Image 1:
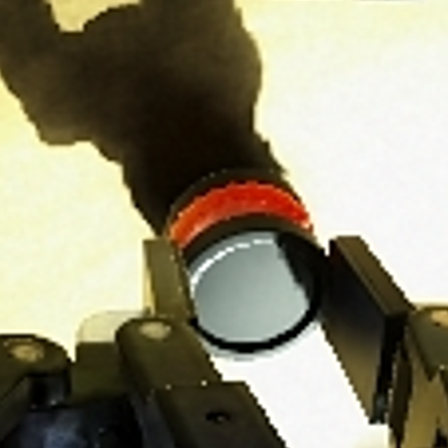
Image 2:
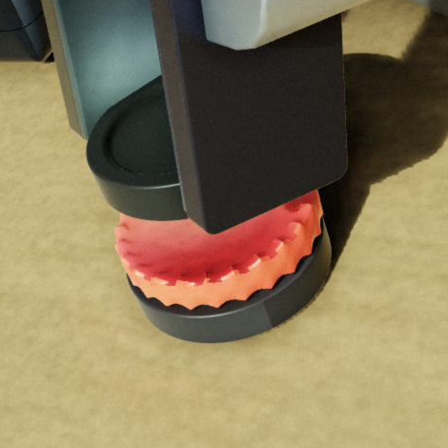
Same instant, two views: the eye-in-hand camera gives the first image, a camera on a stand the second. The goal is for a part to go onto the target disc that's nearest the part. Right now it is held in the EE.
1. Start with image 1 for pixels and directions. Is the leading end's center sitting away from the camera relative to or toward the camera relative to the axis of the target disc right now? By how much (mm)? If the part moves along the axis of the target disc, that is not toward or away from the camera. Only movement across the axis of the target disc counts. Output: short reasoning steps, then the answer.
Image 1: leading end at [249, 280], target disc at [245, 261]
Image 2: leading end at [199, 151], target disc at [209, 207]
Let g be the gap along the axis, d the offset away from image 1's camera, and s the offset to the right in image 1
s ≈ -0.3 mm
In image 1 it looks 3.8 mm out along the axis: 0.61 g + 0.79 d = 3.8
In image 2 it looks 8.4 mm out along the axis: 0.78 g - 0.4 d - 0.49 s = 8.4
Solving: g = 9.3 mm, d = -2.4 mm
=> Toward, 2.4 mm

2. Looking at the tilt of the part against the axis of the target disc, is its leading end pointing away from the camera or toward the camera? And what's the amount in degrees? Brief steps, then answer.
If it were straight, the part would be seen about 39° from end-on
It's seen about 37° from end-on
Its back end leans 39 - 37 = 2° toward the camera, so its leading end points away from the camera
=> Away, 2°
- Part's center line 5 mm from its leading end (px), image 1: [253, 294]
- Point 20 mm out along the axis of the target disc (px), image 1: [264, 321]
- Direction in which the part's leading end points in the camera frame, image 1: [-0.03, -0.46, 0.89]
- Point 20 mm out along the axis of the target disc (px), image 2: [169, 106]
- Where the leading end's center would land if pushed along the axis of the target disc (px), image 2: [217, 197]
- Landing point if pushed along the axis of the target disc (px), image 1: [241, 253]

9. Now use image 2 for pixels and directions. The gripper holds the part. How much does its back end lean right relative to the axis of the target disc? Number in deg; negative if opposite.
1

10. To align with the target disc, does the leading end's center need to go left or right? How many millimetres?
Left, 1.7 mm
